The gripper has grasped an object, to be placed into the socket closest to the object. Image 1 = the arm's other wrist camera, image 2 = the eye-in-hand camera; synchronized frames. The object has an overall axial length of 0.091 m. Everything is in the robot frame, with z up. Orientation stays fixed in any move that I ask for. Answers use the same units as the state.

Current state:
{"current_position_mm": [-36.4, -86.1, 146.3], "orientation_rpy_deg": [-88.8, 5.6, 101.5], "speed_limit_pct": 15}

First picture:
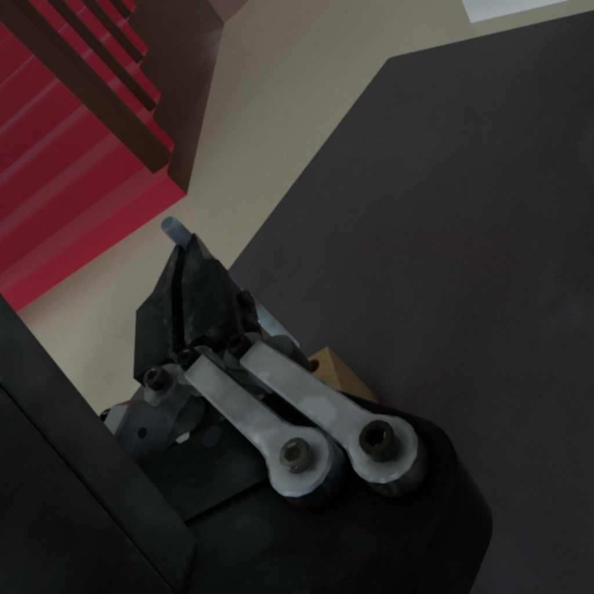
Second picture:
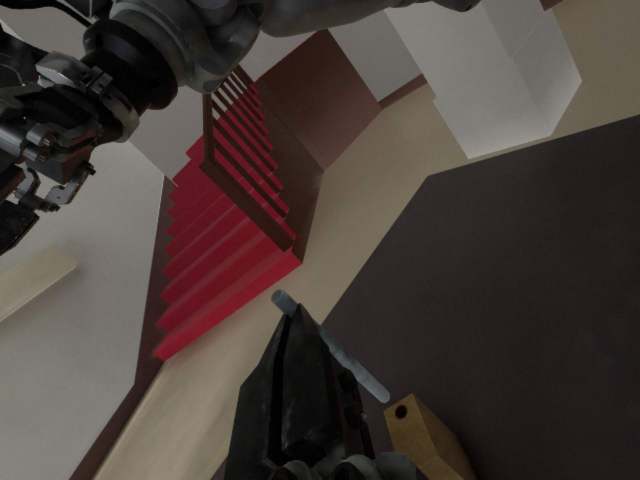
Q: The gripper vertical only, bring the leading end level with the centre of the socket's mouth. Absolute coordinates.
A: [-36.4, -86.1, 126.3]
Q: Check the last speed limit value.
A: 15%
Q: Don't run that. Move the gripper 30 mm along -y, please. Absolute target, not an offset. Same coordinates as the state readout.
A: [-36.4, -116.1, 146.3]
